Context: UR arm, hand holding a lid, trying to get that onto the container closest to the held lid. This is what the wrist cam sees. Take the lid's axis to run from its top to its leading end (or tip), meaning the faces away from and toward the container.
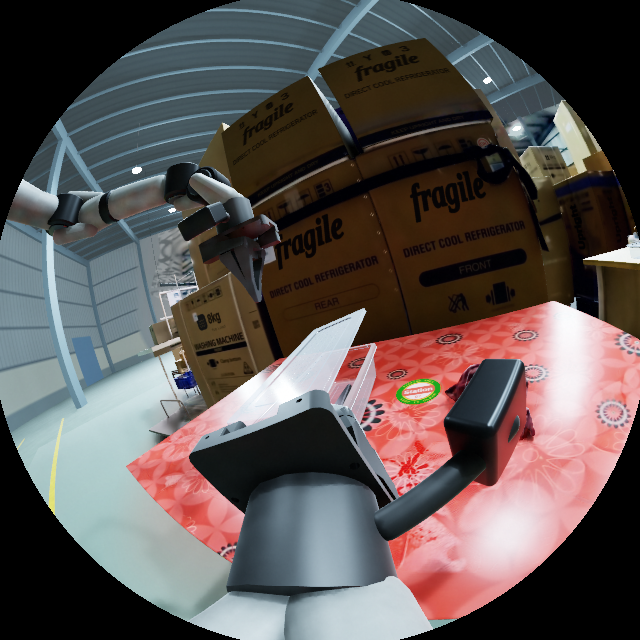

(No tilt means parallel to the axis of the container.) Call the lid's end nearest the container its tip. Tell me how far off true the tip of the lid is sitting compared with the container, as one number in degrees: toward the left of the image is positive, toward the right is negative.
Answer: -11°
